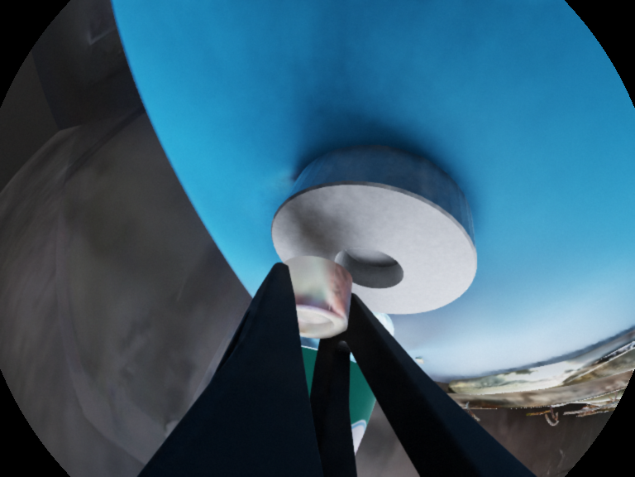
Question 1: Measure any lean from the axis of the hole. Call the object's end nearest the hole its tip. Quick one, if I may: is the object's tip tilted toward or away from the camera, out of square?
Away

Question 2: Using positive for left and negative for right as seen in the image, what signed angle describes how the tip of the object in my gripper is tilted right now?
10°

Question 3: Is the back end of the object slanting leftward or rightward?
It slants rightward.

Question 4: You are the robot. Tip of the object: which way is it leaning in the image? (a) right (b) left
b

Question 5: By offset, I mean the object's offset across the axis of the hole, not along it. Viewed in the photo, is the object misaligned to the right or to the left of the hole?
Left

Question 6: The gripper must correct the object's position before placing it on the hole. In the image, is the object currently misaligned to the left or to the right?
To the left

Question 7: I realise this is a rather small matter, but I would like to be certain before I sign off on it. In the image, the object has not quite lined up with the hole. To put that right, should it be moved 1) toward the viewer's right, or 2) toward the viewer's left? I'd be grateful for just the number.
1
